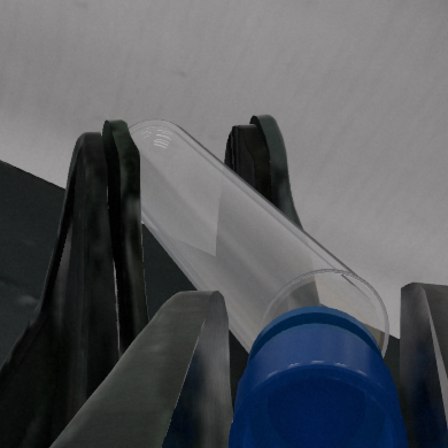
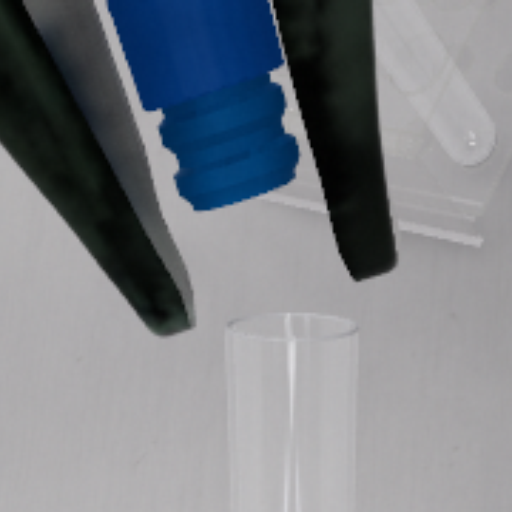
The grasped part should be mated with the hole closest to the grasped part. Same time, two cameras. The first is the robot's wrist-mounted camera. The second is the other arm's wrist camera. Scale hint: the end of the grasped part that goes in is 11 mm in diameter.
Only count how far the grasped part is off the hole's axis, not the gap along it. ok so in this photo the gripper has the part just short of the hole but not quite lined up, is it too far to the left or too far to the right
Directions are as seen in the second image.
too far to the left
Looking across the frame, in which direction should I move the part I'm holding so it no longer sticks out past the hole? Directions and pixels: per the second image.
To the right.
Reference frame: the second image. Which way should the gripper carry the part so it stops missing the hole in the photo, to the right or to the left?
It should carry it to the right.
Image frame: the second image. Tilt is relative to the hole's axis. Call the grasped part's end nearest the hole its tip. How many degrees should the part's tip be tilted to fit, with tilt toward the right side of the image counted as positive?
-16°
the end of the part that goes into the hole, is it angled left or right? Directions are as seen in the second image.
right
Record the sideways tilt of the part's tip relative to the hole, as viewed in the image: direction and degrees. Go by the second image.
Right, 16°
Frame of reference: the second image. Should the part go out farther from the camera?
No
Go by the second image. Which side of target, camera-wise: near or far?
Far.
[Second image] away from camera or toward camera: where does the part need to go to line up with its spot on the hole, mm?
toward camera, 1.7 mm
